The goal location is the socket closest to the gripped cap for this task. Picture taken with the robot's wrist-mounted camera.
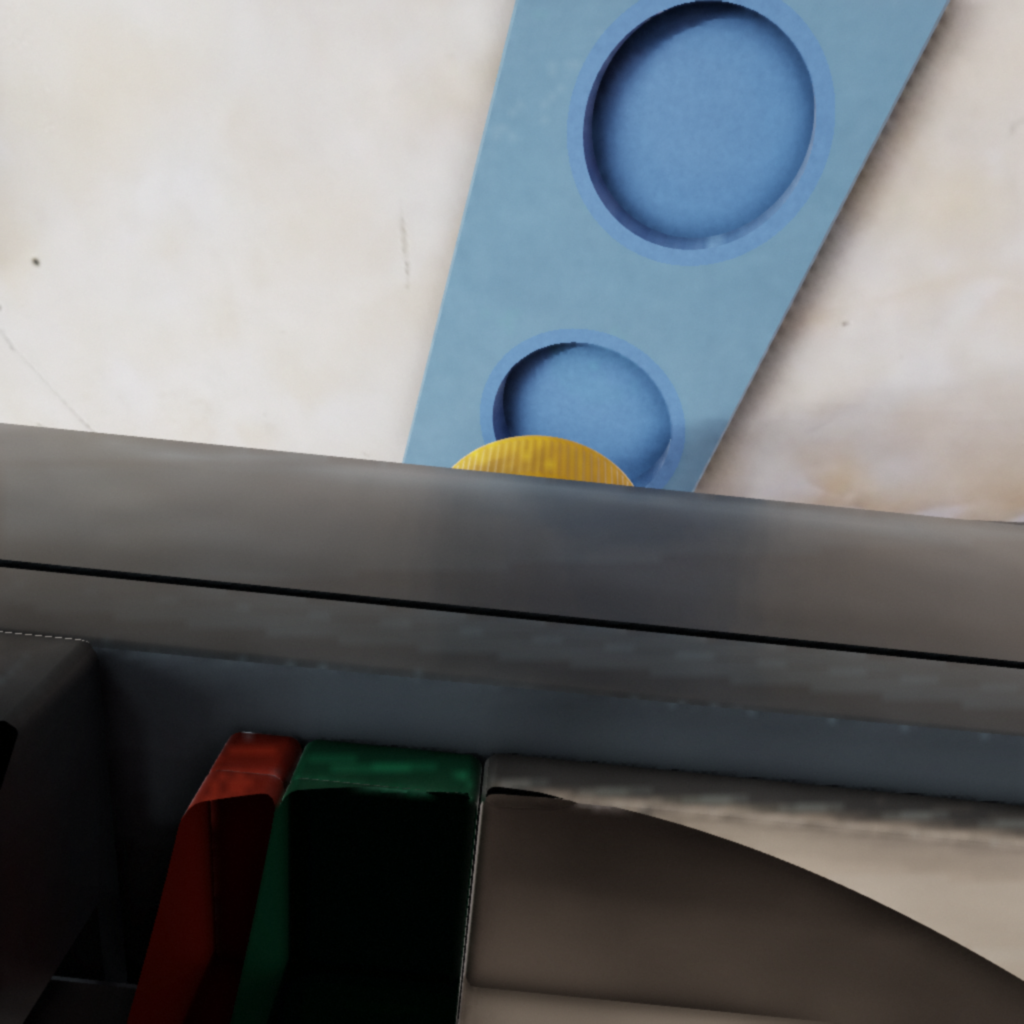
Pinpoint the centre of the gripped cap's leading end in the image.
[536, 533]

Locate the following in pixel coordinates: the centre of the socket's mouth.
[579, 428]

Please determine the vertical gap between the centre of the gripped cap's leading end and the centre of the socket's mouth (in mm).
36.4 mm

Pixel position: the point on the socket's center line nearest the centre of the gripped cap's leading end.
[527, 546]

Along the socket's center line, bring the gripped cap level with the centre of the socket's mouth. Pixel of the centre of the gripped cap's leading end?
[587, 416]

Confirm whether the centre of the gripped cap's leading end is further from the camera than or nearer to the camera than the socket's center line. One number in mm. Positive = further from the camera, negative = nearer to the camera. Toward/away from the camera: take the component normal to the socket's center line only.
-2.8

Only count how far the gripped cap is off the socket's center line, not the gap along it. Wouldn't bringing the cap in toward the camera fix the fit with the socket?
No

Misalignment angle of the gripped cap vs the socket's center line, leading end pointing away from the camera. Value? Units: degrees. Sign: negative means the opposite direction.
5

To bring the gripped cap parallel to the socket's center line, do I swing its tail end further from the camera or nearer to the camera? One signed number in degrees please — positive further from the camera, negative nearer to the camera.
5

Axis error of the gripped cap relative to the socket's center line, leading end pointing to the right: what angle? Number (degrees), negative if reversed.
-10
